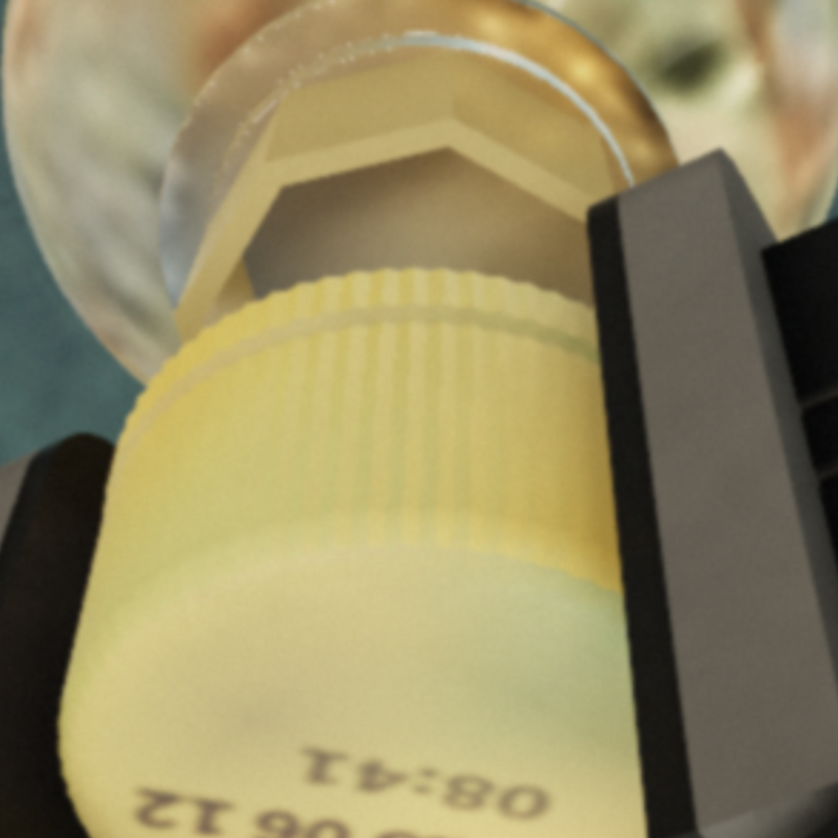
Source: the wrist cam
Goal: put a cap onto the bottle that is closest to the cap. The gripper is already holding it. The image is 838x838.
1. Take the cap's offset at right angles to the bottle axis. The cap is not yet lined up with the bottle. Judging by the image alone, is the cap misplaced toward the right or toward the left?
Toward the right
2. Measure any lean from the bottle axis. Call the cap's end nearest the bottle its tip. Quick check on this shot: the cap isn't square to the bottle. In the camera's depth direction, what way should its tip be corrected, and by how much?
Away from the camera, 14°
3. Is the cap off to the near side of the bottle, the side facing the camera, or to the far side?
far
